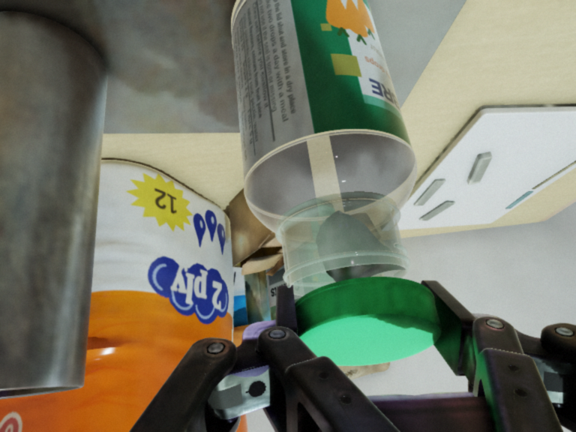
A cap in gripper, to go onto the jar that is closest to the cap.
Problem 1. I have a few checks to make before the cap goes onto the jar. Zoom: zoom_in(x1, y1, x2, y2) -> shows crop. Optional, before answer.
zoom_in(280, 170, 520, 410)
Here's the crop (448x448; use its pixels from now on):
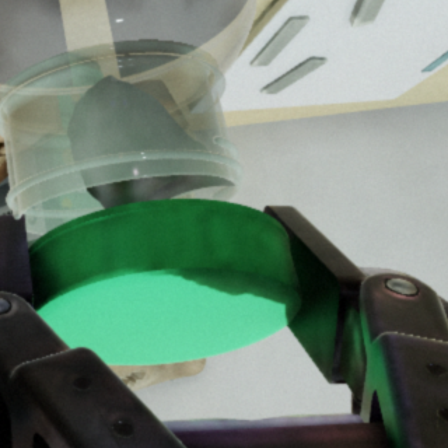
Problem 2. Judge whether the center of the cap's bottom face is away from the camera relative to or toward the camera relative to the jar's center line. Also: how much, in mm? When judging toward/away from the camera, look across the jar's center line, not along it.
away, 3.0 mm
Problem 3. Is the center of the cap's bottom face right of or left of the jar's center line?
right
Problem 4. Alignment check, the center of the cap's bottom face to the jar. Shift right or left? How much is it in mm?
left, 3.3 mm
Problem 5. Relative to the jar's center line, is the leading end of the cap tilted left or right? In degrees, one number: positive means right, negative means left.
+2
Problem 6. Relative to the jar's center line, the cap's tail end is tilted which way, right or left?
left
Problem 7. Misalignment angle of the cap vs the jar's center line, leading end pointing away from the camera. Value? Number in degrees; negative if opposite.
+15
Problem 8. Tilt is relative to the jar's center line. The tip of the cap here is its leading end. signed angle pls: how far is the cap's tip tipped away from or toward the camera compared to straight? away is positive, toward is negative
+15°
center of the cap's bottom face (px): [151, 264]
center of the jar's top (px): [126, 209]
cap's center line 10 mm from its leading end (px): [159, 307]
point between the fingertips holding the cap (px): [140, 237]
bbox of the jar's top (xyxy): [13, 173, 242, 236]
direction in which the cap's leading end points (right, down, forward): [-0.04, -0.78, 0.62]
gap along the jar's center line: 12.5 mm
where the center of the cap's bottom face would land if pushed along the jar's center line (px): [141, 209]
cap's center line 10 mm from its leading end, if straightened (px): [160, 310]
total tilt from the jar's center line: 15 degrees
